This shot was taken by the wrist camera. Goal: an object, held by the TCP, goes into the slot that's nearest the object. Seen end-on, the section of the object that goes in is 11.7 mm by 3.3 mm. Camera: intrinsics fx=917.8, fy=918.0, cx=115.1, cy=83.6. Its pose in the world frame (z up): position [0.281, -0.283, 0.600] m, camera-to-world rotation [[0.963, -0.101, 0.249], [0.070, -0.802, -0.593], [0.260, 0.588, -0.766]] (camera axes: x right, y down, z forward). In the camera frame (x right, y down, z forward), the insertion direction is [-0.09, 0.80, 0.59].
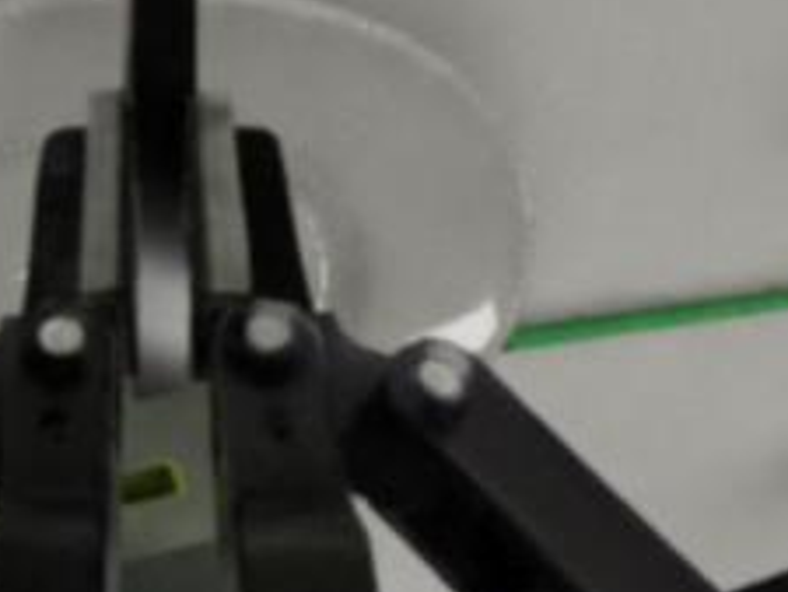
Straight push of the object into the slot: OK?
No. Tilt the object's rear end 7° right and 2° farther from the camera, pivoting on its leading end. Turn it 2° counterclockwise, as seen from its rear end. Then guide it straight in.

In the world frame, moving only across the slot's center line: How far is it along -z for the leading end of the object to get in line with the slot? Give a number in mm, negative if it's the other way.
0

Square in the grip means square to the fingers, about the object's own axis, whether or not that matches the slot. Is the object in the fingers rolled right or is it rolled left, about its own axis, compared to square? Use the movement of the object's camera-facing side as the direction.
Right

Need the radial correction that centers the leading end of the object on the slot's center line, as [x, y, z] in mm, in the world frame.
[0.1, 0.0, 0.1]

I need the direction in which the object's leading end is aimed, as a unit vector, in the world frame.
[0.09, -1.00, 0.02]

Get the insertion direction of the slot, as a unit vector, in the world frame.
[-0.02, -1.00, 0.00]
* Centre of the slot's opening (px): (140, 485)
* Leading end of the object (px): (158, 389)
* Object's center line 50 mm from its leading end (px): (158, 208)
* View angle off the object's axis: 35°
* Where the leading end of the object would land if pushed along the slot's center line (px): (139, 485)
